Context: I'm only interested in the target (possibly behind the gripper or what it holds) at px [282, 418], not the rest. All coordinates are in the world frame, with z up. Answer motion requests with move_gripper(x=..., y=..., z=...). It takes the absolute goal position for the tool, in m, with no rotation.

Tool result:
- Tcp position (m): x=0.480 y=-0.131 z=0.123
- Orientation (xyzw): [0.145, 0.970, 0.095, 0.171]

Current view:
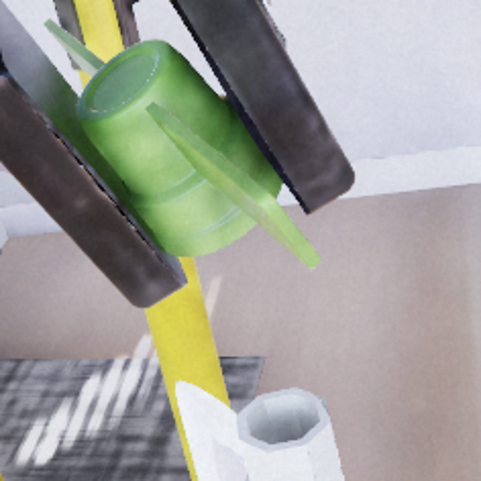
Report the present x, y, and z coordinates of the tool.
x=0.480 y=-0.131 z=0.123

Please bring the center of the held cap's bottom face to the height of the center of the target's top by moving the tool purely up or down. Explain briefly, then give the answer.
Now at x=0.480 y=-0.131 z=0.123
Move by x=0.000 y=0.000 z=-0.030
x: 0.480 + 0.000 = 0.480
y: -0.131 + 0.000 = -0.131
z: 0.123 - 0.030 = 0.093
=> move_gripper(x=0.480, y=-0.131, z=0.093)

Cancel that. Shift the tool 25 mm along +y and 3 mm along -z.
move_gripper(x=0.480, y=-0.106, z=0.120)

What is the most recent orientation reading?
[0.145, 0.970, 0.095, 0.171]
